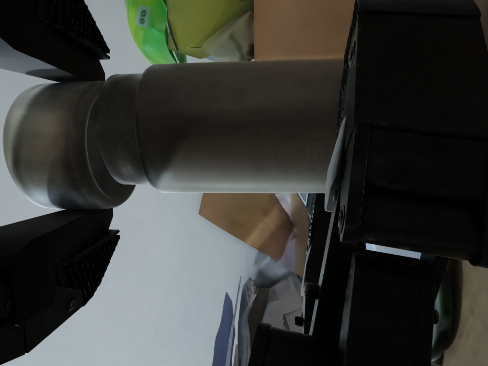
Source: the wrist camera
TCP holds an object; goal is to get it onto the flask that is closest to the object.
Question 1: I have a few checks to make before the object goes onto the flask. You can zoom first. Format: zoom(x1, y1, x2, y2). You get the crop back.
zoom(0, 20, 240, 260)
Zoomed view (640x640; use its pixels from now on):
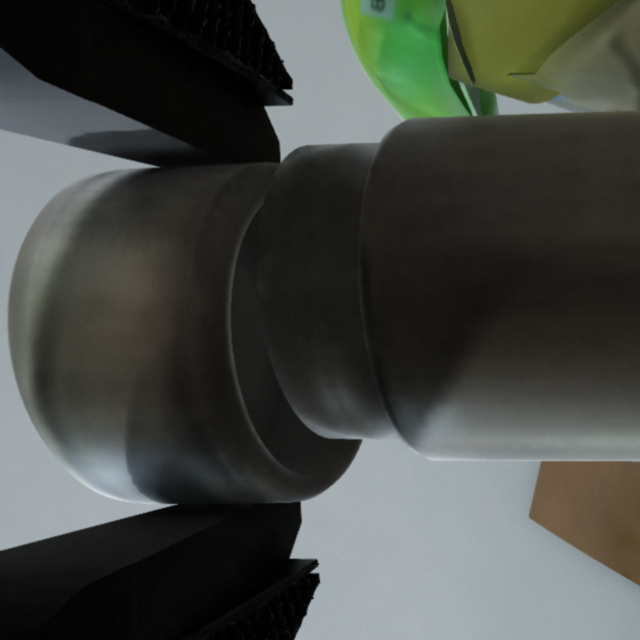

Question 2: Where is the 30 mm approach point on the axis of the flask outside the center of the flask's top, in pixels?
x=180, y=298

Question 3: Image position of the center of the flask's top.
x=331, y=295

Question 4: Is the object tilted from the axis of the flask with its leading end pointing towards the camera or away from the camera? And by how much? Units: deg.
0.3 degrees towards

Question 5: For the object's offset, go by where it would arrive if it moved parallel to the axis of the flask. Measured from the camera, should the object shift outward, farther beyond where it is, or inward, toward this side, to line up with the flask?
Outward

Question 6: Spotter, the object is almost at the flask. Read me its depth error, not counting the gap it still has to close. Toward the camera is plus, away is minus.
+2.9 mm

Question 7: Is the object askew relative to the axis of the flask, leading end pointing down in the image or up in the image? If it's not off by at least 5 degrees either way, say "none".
none

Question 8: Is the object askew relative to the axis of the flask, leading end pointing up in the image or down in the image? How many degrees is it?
0.2 degrees up

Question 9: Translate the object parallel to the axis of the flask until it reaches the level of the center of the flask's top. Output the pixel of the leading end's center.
x=326, y=335

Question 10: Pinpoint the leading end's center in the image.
x=312, y=335

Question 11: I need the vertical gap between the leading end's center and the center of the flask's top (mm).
2.8
